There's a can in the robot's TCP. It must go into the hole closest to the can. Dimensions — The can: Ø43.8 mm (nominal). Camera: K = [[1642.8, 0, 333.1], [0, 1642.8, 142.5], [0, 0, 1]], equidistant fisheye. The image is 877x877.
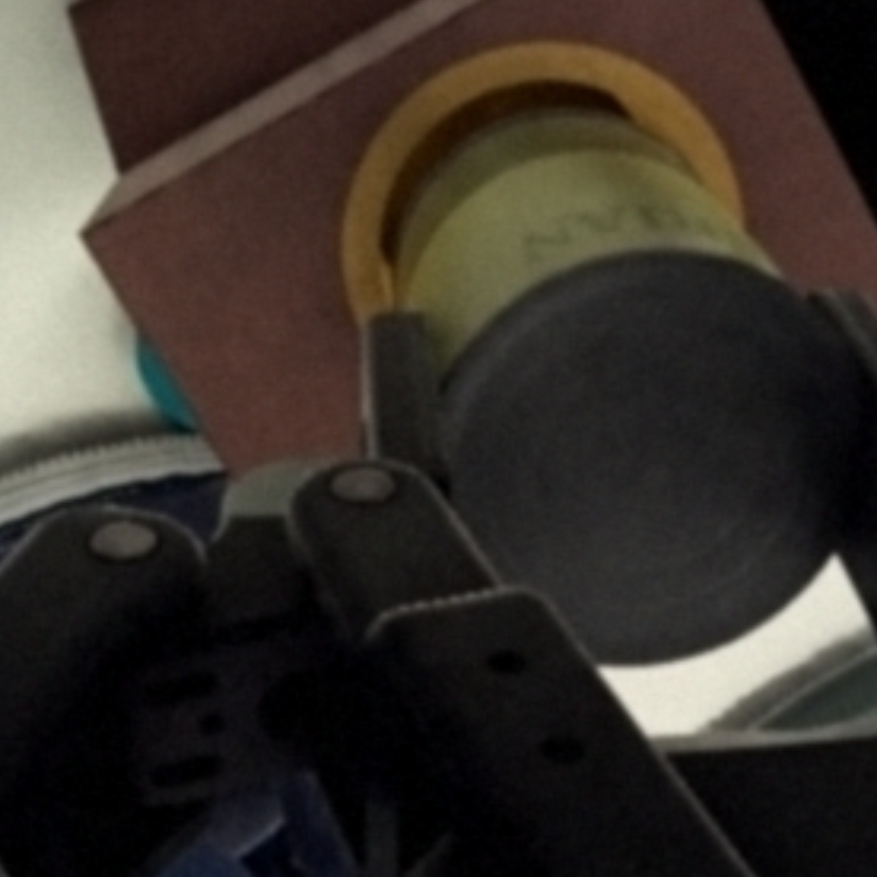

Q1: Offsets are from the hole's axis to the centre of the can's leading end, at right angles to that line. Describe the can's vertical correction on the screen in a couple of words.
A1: Move it up

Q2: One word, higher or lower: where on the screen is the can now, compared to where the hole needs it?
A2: lower

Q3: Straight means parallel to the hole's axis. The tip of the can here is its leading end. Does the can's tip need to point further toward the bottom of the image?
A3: Yes

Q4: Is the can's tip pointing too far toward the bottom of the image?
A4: No

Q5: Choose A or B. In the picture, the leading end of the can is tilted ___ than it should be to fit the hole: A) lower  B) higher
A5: B
